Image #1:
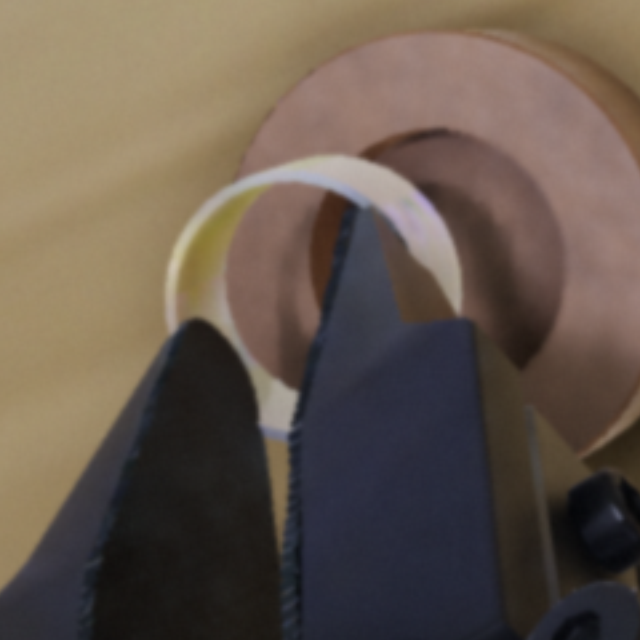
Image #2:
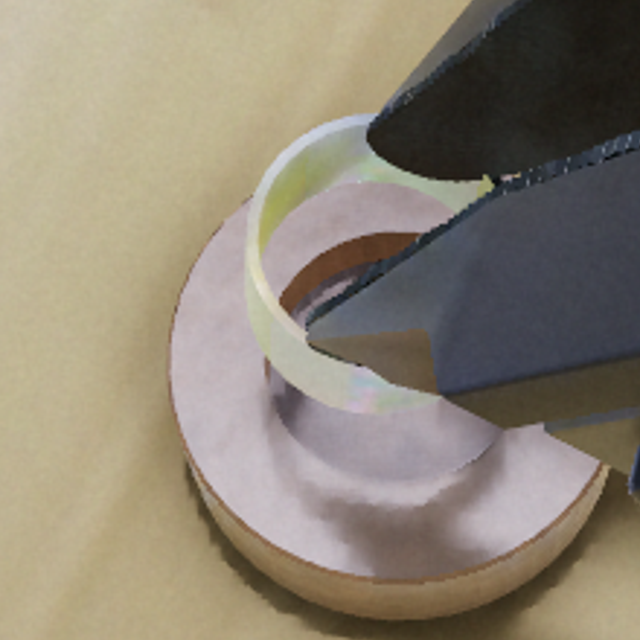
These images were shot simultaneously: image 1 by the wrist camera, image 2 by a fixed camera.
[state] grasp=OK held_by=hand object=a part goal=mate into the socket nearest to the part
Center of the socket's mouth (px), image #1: (435, 263)
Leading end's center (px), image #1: (336, 284)
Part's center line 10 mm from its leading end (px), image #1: (296, 304)
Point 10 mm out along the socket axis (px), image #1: (395, 273)
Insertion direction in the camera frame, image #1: [0.38, 0.05, 0.92]
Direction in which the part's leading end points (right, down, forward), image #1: [0.32, 0.00, 0.95]
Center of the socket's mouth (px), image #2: (395, 354)
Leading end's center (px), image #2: (374, 290)
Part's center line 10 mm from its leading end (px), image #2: (382, 242)
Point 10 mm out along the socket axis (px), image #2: (393, 314)
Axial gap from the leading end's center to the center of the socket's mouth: 18.8 mm
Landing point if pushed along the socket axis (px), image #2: (380, 368)
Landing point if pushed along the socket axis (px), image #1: (415, 263)
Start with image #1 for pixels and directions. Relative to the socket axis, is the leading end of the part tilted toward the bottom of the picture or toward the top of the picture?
Up
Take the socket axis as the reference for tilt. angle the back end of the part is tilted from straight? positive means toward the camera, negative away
+3°
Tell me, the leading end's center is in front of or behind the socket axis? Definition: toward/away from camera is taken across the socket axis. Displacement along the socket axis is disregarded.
Behind
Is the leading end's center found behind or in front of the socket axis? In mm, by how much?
Behind, 1.7 mm
